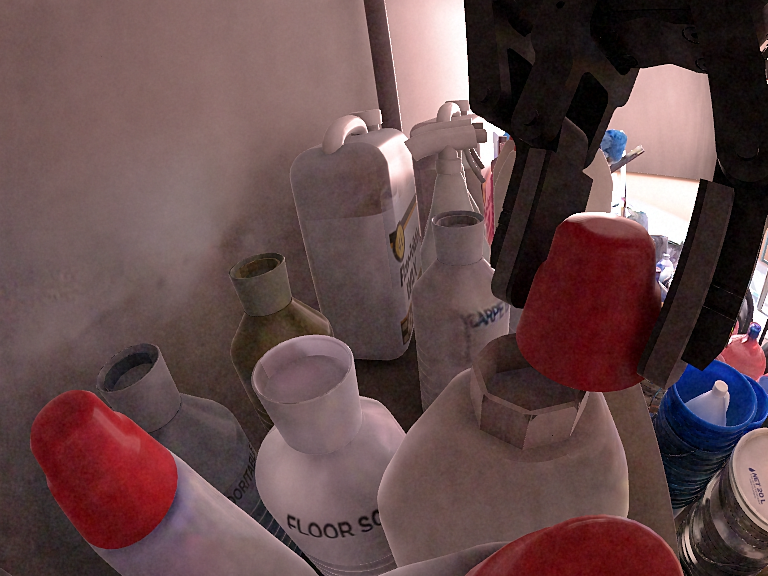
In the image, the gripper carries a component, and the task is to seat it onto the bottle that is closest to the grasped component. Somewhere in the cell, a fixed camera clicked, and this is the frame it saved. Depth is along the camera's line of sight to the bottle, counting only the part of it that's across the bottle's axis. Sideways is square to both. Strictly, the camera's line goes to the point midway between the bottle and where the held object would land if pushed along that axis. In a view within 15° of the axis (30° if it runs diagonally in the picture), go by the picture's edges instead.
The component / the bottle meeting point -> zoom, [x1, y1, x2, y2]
[410, 150, 710, 450]
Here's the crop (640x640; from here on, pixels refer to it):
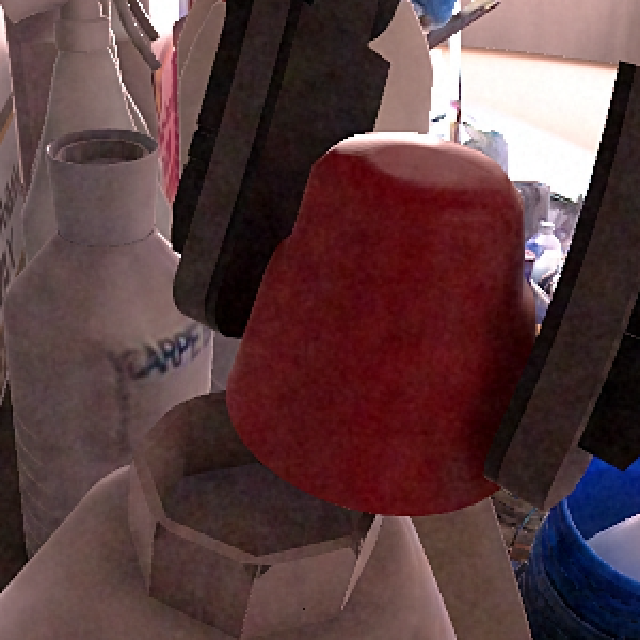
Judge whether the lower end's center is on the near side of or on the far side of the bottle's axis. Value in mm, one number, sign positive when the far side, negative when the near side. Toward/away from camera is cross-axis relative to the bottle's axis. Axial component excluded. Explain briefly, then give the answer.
Lower end at (378, 406), bottle at (264, 464)
Gap along the axis ≈ 2.9 mm
Pushed straight on, it lands at (374, 427)
Its miss has a component of 56.1 px to the far side
Scale that way ≈ 5.94 px/mm
Offset = 56.1 / 5.94 = 9.4 mm
Answer: 9.4
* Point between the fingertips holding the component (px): (397, 341)
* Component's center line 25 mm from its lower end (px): (416, 193)
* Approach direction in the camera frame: [0.13, 0.87, 0.48]
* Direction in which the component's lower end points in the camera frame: [0.13, 0.86, 0.49]
